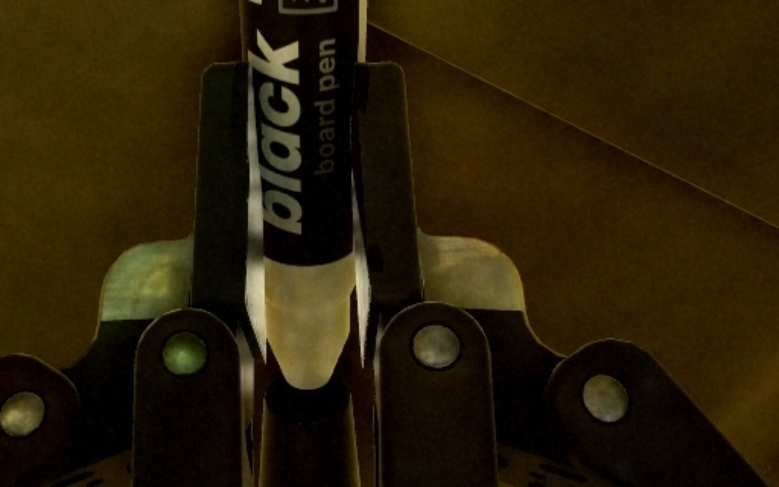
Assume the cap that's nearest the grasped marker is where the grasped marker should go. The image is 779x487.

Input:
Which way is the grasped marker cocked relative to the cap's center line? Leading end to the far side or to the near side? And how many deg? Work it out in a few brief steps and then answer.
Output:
If it were straight, the grasped marker would be seen about 52° from end-on
It's seen about 50° from end-on
Its back end leans 52 - 50 = 2° to the near side, so its leading end points to the far side
=> Far side, 2°
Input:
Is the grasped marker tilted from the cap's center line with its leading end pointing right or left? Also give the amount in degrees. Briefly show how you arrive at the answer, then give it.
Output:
Leading end at (307, 374)
50 mm back along its center line: (304, 114)
If it were straight, that would be at (301, 111)
The difference has a component of 2.7 px right
At about 6.67 px/mm, that's 2.7 / 6.67 = 0.4 mm
Its back end leans asin(0.4 / 50) = 0° that way
=> 0°
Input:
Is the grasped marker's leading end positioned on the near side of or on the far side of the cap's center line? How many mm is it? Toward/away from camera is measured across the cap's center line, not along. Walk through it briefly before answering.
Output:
Leading end at (307, 374), cap at (307, 397)
Gap along the axis ≈ 3.1 mm
Pushed straight in, it lands at (308, 388)
Its miss has a component of 8.7 px to the far side
Scale that way ≈ 3.66 px/mm
Offset = 8.7 / 3.66 = 2.4 mm
=> Far side, 2.4 mm
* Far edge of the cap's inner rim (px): (306, 371)
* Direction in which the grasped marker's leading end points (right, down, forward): [0.02, 0.86, 0.52]
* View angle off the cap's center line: 50°
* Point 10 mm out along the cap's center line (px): (306, 351)
